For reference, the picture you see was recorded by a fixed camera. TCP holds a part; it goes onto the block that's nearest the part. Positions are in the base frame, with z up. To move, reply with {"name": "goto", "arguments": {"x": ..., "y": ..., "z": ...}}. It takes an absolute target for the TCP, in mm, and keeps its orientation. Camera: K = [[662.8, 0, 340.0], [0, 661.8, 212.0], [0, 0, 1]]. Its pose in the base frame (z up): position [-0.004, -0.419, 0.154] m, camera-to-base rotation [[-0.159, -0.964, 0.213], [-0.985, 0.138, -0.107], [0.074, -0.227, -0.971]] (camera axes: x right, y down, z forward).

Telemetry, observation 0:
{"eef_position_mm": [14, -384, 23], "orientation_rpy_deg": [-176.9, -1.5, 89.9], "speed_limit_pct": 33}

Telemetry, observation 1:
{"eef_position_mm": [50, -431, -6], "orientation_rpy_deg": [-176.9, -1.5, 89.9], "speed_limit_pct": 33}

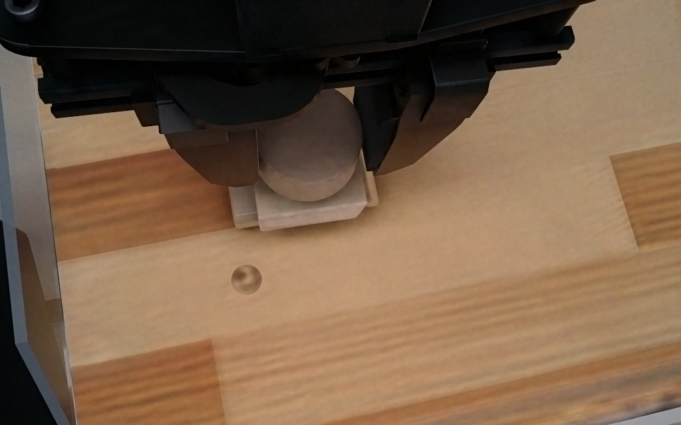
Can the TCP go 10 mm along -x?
{"name": "goto", "arguments": {"x": 40, "y": -431, "z": -6}}
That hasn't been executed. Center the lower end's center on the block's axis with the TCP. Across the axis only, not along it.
{"name": "goto", "arguments": {"x": 49, "y": -431, "z": -6}}
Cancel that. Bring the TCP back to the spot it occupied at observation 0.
{"name": "goto", "arguments": {"x": 14, "y": -384, "z": 23}}
